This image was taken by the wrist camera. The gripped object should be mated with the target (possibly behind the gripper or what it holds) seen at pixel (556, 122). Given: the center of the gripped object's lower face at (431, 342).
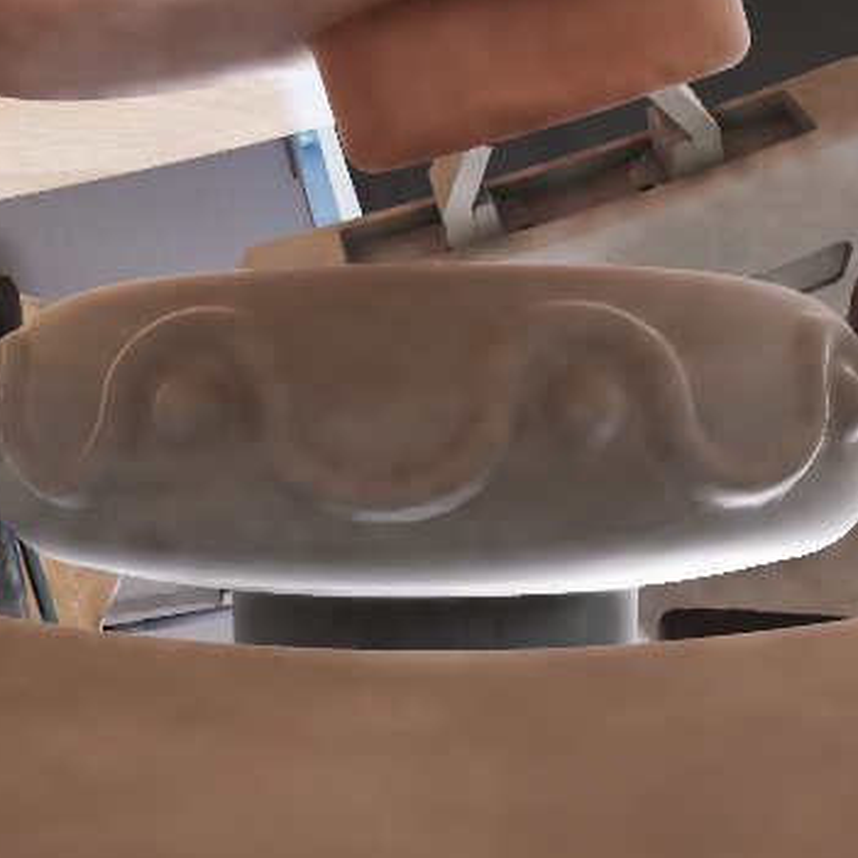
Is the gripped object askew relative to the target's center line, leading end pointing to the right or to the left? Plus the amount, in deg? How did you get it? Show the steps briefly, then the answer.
Leading end at (431, 342)
20 mm back along its center line: (434, 618)
If it were straight, that would be at (508, 590)
The difference has a component of 69.7 px to the left
At about 14.6 px/mm, that's 69.7 / 14.6 = 4.8 mm
Its rear end leans asin(4.8 / 20) = 14° that way, so its leading end points to the right
Answer: 14° right
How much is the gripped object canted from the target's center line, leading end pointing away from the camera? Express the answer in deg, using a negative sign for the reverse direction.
20
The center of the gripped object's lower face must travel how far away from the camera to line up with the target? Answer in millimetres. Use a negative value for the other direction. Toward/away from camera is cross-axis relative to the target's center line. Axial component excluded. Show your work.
Leading end at (431, 342), target at (556, 122)
Gap along the axis ≈ 13.0 mm
Pushed straight on, it lands at (381, 170)
Its miss has a component of 1.7 px further from the camera
Scale that way ≈ 0.15 px/mm
Offset = 1.7 / 0.15 = 11.3 mm
Answer: -11.3
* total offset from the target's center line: 16.6 mm
